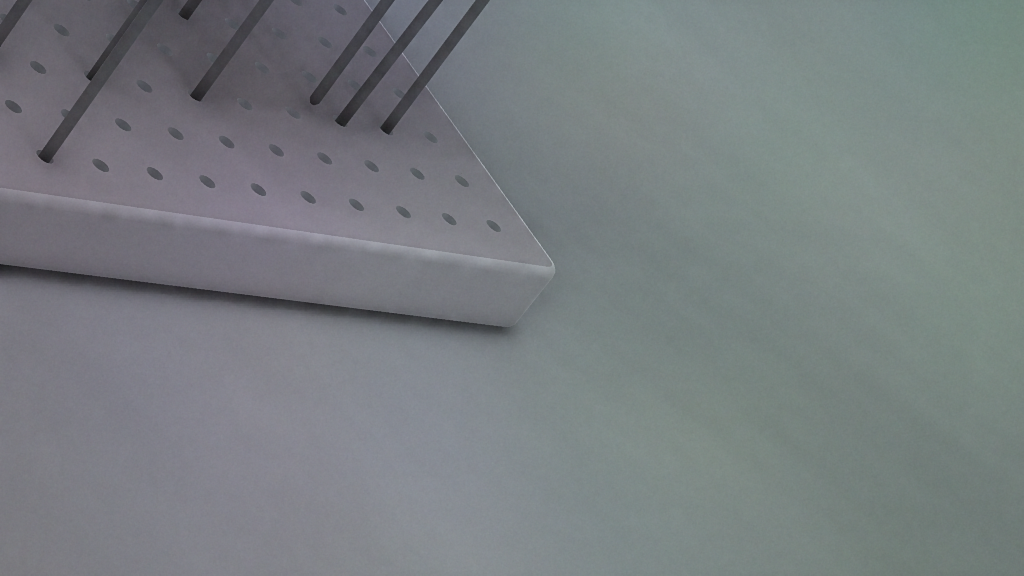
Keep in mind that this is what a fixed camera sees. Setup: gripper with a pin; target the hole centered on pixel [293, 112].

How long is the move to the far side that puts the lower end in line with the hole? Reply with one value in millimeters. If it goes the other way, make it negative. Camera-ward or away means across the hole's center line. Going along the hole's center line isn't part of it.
-5

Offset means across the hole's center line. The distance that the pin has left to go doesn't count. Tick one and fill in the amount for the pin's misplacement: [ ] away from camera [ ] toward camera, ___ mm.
Away from camera, 5 mm
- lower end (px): (312, 103)
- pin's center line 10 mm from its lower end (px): (349, 52)
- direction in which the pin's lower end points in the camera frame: [-0.56, 0.72, 0.41]

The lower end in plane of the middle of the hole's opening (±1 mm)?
yes
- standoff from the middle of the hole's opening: 1 mm
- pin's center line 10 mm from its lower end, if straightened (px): (350, 52)
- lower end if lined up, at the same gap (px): (295, 109)
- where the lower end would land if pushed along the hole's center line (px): (309, 106)
